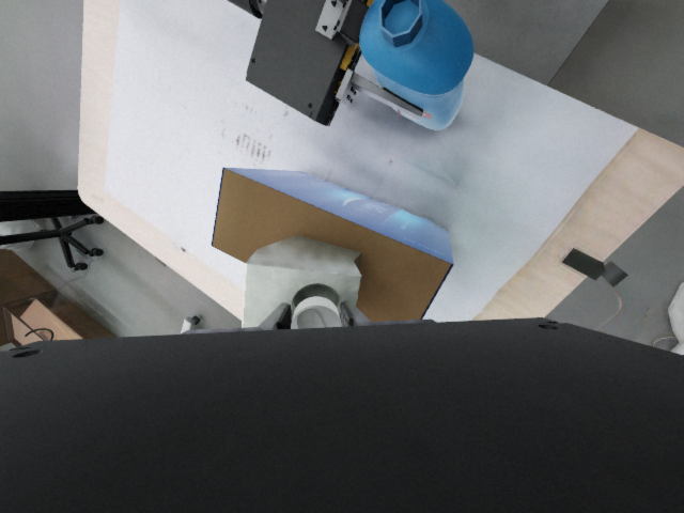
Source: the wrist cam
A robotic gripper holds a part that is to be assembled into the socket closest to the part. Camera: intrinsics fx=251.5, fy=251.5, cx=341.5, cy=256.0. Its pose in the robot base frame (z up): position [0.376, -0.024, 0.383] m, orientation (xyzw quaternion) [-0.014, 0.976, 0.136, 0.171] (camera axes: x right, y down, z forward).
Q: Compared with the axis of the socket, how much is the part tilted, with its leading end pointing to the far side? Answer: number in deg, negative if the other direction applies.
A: 2
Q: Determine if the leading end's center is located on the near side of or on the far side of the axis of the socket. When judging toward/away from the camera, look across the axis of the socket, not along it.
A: far side
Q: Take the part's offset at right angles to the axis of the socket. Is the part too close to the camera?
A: No.
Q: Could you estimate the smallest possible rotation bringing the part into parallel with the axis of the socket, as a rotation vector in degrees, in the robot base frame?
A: [-2, -1, -1]
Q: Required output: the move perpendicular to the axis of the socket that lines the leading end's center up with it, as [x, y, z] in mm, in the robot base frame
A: [-0.6, -7.2, -0.3]
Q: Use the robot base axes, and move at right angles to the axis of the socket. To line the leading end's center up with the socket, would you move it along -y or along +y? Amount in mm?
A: -y, 7.2 mm
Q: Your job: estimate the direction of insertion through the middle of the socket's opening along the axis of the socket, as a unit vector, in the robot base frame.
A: [0.44, 0.00, -0.90]
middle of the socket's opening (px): (316, 307)
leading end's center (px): (316, 317)
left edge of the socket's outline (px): (291, 308)
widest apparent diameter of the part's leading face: 46 px
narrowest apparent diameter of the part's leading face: 41 px
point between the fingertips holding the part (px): (316, 320)
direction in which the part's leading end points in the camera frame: [-0.10, -0.23, 0.97]
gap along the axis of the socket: 1.7 mm
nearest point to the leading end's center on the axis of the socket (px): (316, 308)
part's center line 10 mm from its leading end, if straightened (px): (316, 325)
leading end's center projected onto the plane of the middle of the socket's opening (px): (316, 316)
